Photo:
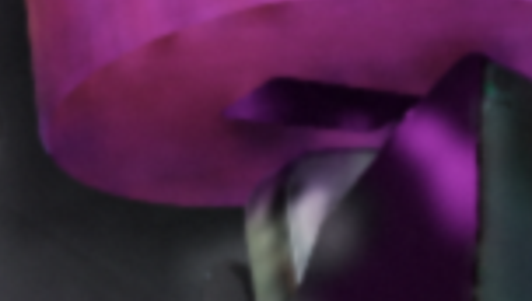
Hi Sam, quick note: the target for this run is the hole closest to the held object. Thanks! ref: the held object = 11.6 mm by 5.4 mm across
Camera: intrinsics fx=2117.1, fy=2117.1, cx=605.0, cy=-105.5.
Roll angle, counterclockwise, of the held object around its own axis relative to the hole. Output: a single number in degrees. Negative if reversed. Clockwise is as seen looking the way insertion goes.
10
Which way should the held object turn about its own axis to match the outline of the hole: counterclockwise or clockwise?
Clockwise
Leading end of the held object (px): (328, 156)
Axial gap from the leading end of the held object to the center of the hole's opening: 1 mm
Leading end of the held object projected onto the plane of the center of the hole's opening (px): (325, 139)
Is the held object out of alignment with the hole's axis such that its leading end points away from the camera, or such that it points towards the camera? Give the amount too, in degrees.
Towards, 6°
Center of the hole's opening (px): (325, 106)
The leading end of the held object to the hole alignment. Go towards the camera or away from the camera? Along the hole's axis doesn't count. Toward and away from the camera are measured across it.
Towards
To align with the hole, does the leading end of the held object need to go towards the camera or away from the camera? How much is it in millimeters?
Towards, 6 mm
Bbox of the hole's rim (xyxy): [214, 75, 431, 134]
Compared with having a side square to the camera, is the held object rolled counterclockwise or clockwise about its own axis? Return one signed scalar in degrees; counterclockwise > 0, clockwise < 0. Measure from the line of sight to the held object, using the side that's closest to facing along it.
-31
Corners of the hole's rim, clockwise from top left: (214, 115), (274, 75), (431, 97), (371, 134)
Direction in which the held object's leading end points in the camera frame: [-0.20, -0.92, 0.33]
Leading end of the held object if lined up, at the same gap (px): (327, 123)
